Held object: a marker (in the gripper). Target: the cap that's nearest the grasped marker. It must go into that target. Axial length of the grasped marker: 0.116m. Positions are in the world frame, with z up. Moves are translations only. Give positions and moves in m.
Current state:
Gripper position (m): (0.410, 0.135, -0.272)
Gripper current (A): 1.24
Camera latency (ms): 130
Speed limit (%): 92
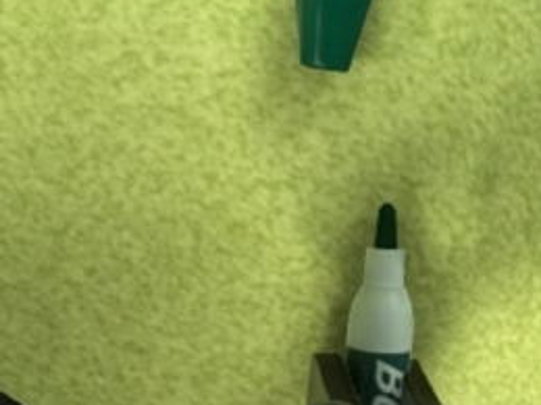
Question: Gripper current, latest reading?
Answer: 1.24 A
